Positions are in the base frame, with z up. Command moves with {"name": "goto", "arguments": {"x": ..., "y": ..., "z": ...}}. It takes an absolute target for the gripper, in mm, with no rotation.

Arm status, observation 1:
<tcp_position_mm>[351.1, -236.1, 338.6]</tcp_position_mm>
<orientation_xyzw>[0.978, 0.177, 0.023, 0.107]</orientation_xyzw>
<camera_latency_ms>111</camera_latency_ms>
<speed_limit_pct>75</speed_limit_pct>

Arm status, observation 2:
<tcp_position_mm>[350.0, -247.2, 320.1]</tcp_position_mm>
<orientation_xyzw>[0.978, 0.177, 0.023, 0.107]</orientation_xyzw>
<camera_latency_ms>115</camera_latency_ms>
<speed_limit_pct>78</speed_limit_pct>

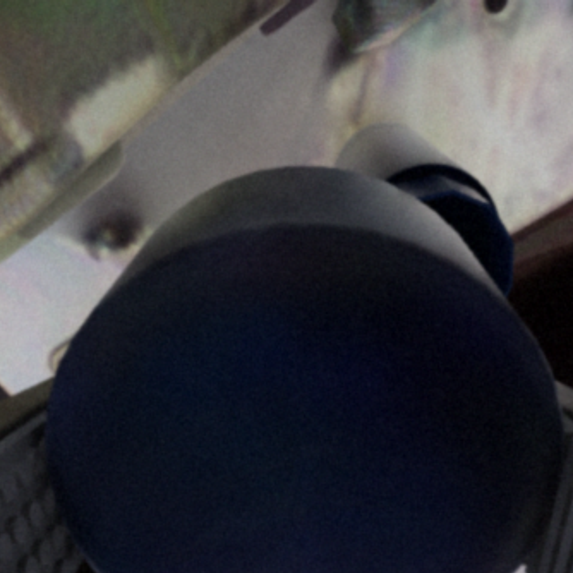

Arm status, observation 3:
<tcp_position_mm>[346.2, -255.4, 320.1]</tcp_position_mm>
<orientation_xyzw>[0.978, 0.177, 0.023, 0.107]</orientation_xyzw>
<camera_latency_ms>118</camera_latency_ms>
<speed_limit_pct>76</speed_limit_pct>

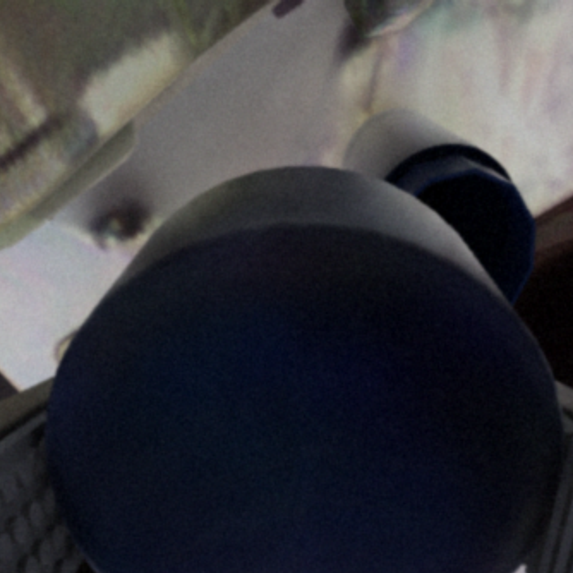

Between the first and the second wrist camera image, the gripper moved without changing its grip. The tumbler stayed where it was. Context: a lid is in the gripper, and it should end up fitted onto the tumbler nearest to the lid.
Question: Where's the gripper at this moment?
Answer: [346.2, -255.4, 320.1]
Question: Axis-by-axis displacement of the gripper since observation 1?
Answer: [-4.9, -19.3, -18.5]
